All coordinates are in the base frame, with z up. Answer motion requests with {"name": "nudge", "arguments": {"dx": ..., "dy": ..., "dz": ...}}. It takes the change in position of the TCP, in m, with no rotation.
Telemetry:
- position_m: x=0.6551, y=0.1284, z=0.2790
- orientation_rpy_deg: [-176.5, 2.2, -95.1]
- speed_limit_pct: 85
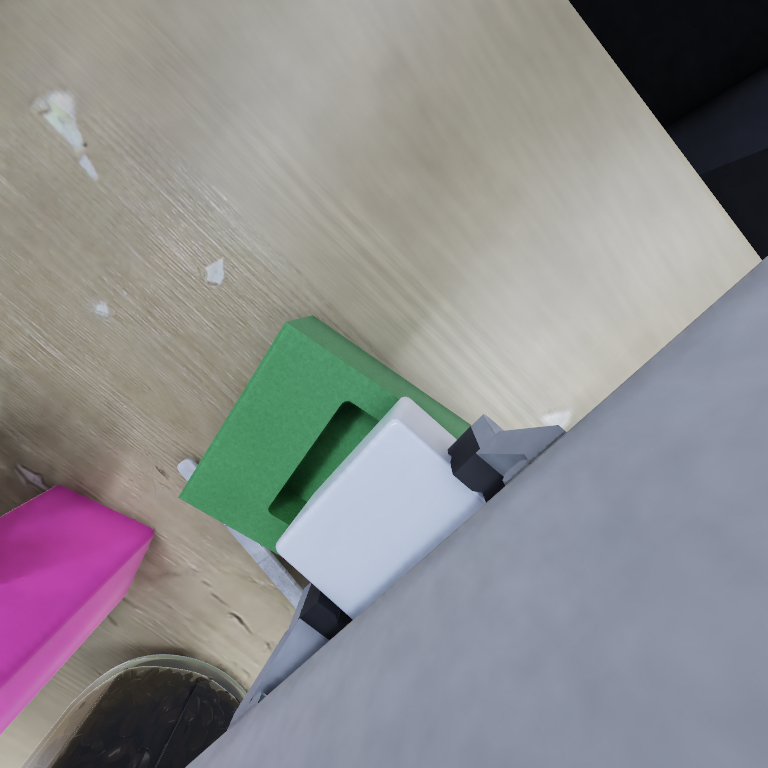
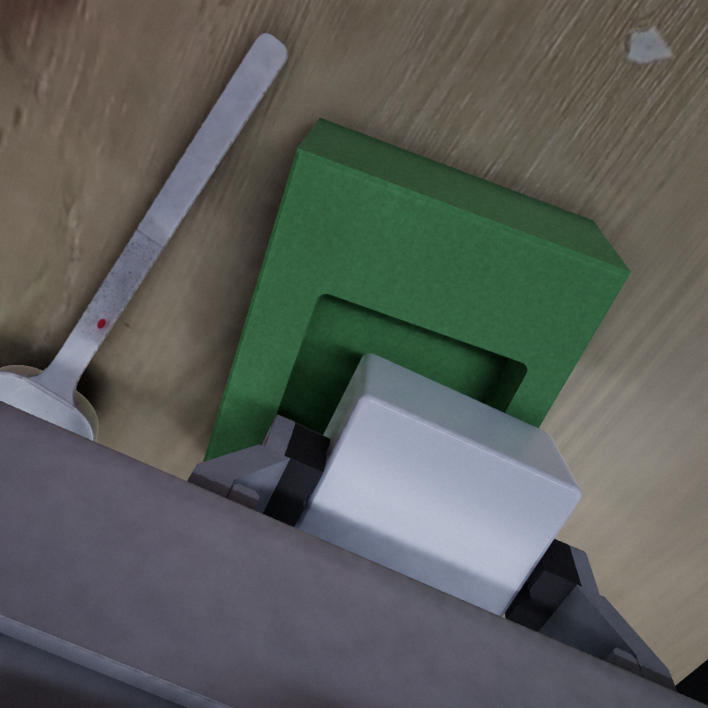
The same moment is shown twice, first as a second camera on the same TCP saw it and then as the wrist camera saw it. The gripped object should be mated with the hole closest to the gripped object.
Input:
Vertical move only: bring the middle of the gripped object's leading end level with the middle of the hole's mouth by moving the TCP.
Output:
{"name": "nudge", "arguments": {"dx": 0.0000, "dy": 0.0000, "dz": -0.0062}}
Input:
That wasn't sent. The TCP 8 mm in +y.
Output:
{"name": "nudge", "arguments": {"dx": 0.0000, "dy": 0.0080, "dz": 0.0000}}
